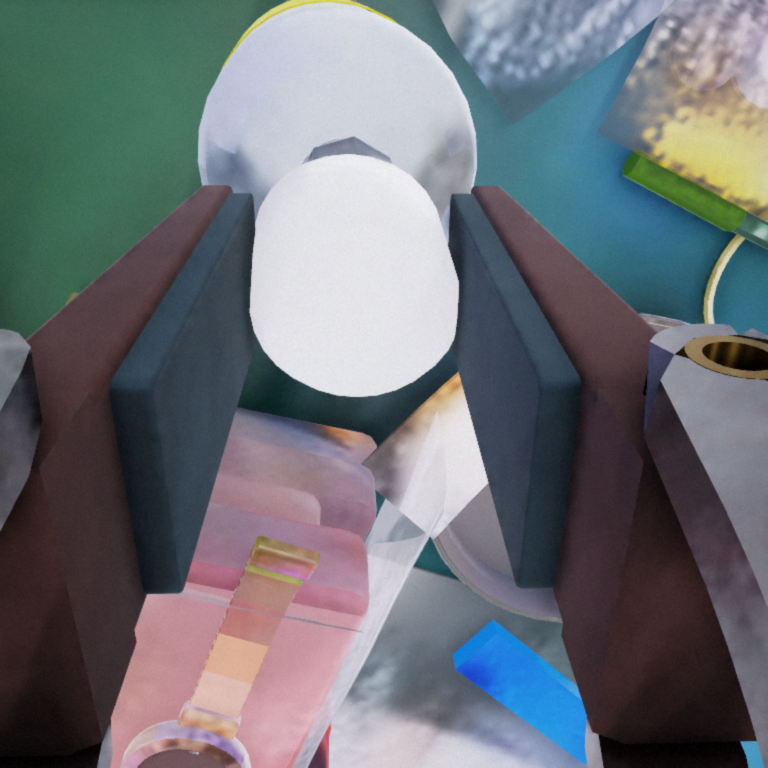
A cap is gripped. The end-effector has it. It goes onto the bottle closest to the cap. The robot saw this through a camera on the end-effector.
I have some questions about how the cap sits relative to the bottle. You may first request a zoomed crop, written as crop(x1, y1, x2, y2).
crop(170, 50, 510, 390)
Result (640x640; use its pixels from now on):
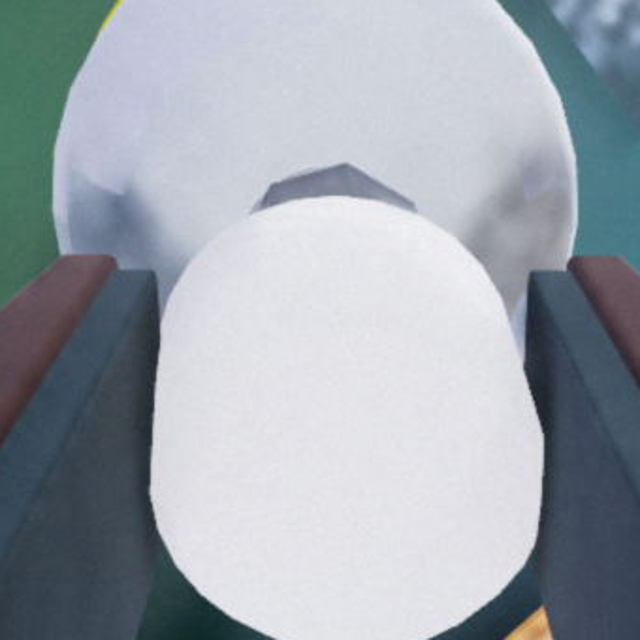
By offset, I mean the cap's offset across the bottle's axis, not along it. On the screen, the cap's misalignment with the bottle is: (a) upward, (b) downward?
(a) upward
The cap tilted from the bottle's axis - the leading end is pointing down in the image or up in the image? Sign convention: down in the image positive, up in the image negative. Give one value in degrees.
-13
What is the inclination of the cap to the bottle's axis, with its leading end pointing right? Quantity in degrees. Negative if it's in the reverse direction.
1
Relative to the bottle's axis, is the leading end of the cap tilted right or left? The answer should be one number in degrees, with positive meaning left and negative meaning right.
-1
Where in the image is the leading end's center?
(337, 369)
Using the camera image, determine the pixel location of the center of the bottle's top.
(334, 293)
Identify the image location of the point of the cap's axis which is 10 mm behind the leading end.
(337, 434)
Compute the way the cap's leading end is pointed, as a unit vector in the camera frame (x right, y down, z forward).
[-0.04, -0.62, 0.79]
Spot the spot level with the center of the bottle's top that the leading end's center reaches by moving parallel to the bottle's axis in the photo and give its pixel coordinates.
(332, 258)
